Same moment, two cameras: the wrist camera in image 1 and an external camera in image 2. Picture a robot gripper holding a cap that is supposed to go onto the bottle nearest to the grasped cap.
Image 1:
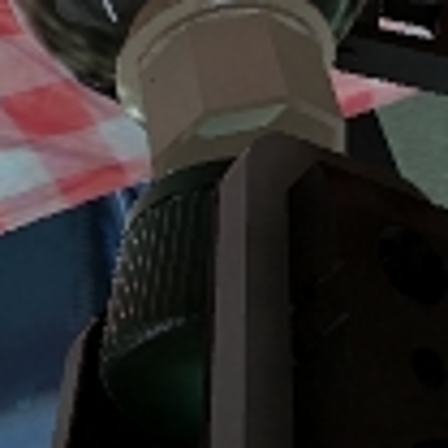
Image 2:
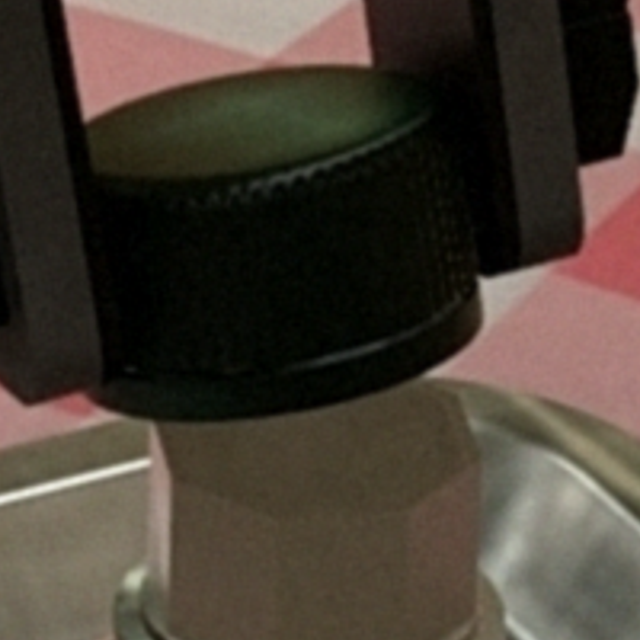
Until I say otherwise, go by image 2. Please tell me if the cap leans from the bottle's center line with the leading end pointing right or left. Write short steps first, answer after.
Leading end at (281, 352)
10 mm back along its center line: (258, 220)
If it were straight, that would be at (284, 229)
The difference has a component of 26.3 px left
At about 14.06 px/mm, that's 26.3 / 14.06 = 1.9 mm
Its back end leans asin(1.9 / 10) = 11° that way, so its leading end points right
Final answer: right
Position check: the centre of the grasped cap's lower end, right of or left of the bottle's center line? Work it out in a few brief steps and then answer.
Leading end at (281, 352), bottle at (315, 434)
Gap along the axis ≈ 7.8 mm
Pushed straight on, it lands at (278, 447)
Its miss has a component of 35.9 px left
Scale that way ≈ 13.82 px/mm
Offset = 35.9 / 13.82 = 2.6 mm
Final answer: left
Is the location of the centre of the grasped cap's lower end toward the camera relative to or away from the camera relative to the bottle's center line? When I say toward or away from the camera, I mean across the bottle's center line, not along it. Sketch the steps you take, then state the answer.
Image 2: leading end at (281, 352), bottle at (315, 434)
Image 1: leading end at (257, 242), bottle at (251, 166)
Let g be the gap along the axis, d the offset away from image 2's camera, and s the offset to the right in image 2
s ≈ -2.6 mm
In image 2 it looks 5.8 mm out along the axis: 0.87 g + 0.49 d = 5.8
In image 1 it looks 8.1 mm out along the axis: 0.81 g - 0.51 d - 0.29 s = 8.1
Solving: g = 7.8 mm, d = -2.0 mm
Final answer: toward
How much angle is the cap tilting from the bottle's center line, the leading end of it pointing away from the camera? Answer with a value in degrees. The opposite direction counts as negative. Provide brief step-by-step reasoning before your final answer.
If it were straight, the cap would be seen about 61° from end-on
It's seen about 72° from end-on
Its back end leans 72 - 61 = 11° away from the camera, so its leading end points toward the camera
Final answer: -11
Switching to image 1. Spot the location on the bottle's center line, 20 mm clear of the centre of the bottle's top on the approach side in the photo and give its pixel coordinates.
(291, 330)
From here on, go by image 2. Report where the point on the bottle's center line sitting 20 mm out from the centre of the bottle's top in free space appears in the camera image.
(321, 190)
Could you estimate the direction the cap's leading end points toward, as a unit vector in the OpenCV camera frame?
[0.16, 0.93, 0.33]
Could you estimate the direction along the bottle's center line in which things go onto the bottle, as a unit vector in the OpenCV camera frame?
[-0.02, 0.86, 0.51]
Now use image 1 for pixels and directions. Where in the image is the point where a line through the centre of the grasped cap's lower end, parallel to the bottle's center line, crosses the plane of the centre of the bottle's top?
(244, 184)
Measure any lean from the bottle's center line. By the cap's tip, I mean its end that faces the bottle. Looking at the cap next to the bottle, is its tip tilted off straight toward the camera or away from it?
Its tip is tilted off away from the camera.
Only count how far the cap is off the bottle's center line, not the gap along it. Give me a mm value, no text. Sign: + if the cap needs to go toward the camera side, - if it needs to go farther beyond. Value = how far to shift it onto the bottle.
3.0
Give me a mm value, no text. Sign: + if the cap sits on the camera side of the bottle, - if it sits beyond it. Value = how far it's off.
-3.0
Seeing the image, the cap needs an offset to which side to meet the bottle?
The right
